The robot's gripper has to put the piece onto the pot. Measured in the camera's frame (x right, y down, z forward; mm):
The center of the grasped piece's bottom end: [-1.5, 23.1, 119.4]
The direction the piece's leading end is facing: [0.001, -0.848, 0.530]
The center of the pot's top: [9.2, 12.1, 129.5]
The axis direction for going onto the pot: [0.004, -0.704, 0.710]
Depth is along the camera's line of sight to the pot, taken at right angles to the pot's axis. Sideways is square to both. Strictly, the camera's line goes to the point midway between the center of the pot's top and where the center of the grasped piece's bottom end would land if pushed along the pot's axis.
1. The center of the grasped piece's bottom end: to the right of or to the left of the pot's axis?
left

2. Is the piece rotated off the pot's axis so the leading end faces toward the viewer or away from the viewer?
toward

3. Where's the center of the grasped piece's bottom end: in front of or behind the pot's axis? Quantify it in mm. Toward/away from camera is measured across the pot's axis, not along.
0 mm
